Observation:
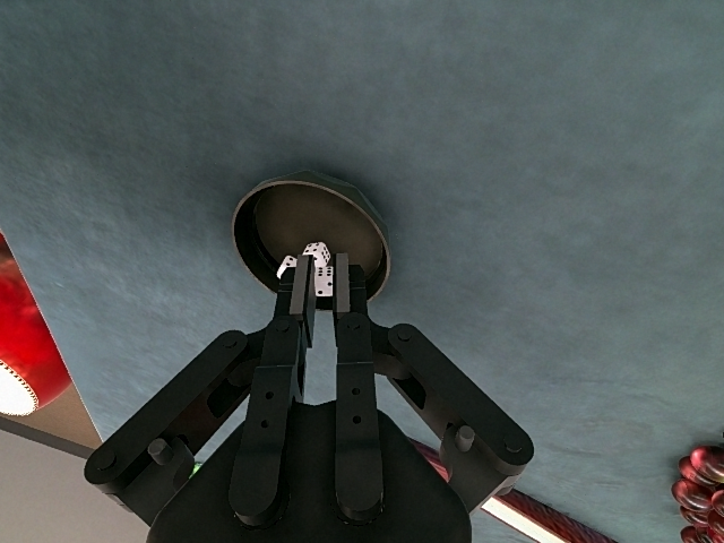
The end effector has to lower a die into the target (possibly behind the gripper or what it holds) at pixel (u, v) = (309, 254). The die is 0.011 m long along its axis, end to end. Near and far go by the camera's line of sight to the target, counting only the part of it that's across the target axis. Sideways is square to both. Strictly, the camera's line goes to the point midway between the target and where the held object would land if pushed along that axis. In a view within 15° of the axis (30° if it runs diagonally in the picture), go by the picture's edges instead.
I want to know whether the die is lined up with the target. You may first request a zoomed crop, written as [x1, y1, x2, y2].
[170, 90, 480, 400]
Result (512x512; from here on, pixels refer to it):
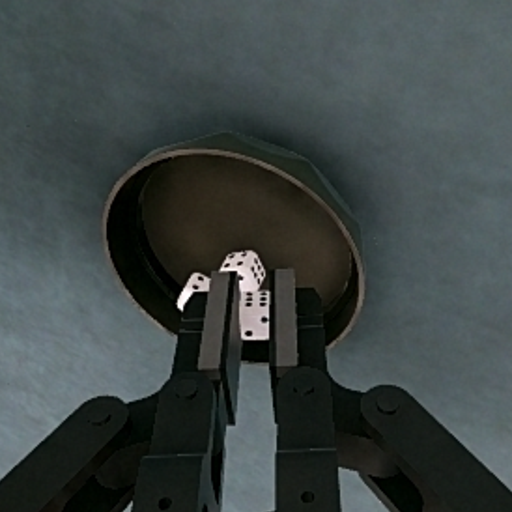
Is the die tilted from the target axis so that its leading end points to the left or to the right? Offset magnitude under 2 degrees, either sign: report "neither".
Left
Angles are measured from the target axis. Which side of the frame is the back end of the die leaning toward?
Right
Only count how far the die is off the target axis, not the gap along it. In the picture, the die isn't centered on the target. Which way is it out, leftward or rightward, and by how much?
Rightward, 11.6 mm
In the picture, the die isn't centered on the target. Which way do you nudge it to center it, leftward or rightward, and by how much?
Leftward, 11.6 mm
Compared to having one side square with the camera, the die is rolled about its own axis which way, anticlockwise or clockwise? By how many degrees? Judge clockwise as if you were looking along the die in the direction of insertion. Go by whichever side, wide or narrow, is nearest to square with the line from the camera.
Anticlockwise, 6 degrees
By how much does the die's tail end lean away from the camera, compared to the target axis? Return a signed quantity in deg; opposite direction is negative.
-13
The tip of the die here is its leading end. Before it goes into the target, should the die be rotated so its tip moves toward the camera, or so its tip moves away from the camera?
It should be rotated so its tip moves toward the camera.
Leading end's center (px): [258, 303]
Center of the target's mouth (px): [230, 271]
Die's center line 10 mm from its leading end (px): [256, 324]
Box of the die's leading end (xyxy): [238, 288, 277, 319]
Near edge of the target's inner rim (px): [274, 171]
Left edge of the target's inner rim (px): [107, 213]
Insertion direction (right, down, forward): [0.22, -0.65, 0.73]
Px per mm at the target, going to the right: 3.3
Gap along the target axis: 1.03 cm
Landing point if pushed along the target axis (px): [267, 281]
